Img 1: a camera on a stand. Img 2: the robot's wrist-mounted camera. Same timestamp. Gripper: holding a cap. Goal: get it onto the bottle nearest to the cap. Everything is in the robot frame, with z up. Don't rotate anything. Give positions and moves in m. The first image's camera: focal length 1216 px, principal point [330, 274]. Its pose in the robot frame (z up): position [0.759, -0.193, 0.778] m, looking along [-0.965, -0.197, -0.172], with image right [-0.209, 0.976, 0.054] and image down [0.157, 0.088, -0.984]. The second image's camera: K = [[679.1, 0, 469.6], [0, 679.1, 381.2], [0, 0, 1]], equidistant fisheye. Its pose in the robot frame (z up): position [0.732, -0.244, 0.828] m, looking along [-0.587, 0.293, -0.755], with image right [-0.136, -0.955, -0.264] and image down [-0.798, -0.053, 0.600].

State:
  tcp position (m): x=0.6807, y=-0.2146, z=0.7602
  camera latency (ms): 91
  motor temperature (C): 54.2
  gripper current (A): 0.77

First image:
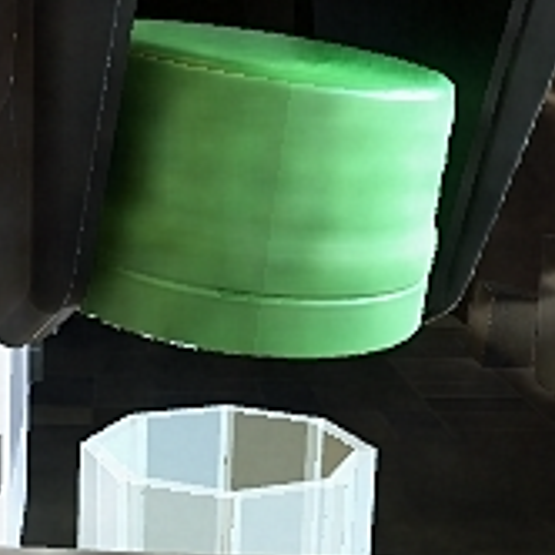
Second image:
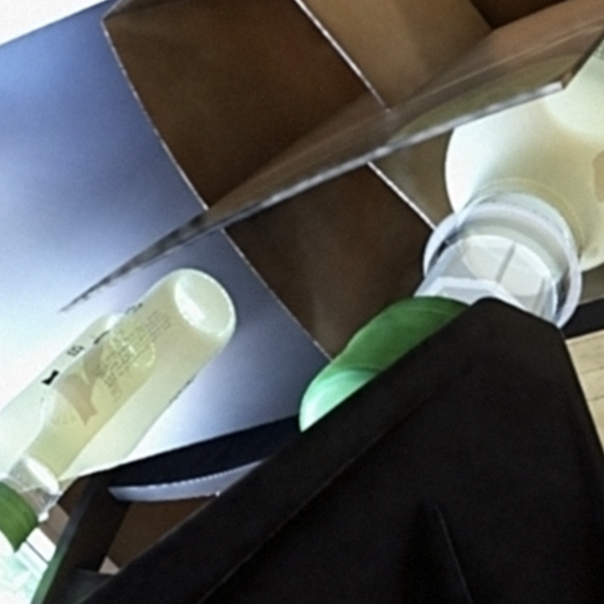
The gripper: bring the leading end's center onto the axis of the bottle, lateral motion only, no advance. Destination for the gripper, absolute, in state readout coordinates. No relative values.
x=0.6805, y=-0.2145, z=0.7602
